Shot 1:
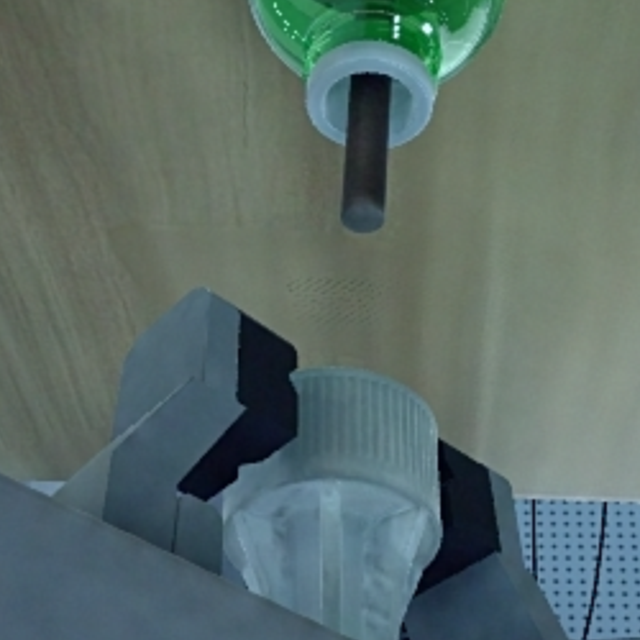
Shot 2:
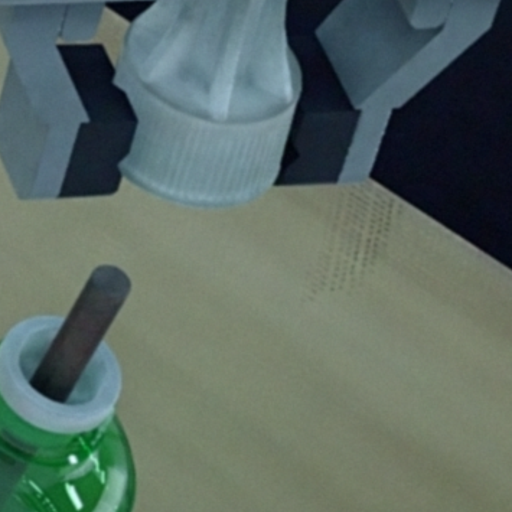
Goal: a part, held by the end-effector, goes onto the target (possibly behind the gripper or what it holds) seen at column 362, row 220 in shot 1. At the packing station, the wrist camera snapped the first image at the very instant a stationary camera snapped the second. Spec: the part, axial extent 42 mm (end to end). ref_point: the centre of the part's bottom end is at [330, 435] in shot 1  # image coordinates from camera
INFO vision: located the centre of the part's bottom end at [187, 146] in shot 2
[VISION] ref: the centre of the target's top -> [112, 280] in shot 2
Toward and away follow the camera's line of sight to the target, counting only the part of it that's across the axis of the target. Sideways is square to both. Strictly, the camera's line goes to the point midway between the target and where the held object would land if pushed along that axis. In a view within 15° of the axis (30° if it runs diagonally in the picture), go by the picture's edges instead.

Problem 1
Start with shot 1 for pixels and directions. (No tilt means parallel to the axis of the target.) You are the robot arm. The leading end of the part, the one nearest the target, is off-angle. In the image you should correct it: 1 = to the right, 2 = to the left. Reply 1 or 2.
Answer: 1
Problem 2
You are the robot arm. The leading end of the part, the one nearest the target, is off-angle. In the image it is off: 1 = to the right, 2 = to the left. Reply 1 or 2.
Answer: 2
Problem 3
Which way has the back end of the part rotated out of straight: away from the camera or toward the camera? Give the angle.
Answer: Toward the camera, 11°
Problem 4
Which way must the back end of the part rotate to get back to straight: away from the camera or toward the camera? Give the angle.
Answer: Away from the camera, 11°
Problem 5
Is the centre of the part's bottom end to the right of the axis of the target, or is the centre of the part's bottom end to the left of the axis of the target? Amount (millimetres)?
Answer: Left, 2.6 mm
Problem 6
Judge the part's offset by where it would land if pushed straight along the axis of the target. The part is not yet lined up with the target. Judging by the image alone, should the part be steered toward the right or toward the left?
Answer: Toward the right
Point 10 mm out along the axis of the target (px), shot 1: [359, 272]
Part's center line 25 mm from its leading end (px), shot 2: [225, 22]
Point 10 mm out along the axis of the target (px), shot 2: [133, 243]
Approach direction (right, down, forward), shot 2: [-0.34, 0.59, 0.73]
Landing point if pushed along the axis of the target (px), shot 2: [104, 290]
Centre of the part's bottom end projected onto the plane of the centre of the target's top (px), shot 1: [345, 219]
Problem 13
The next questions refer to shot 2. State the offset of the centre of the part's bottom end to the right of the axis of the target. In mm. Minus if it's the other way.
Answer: -0.4
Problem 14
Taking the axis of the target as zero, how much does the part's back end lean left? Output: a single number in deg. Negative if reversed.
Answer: +10
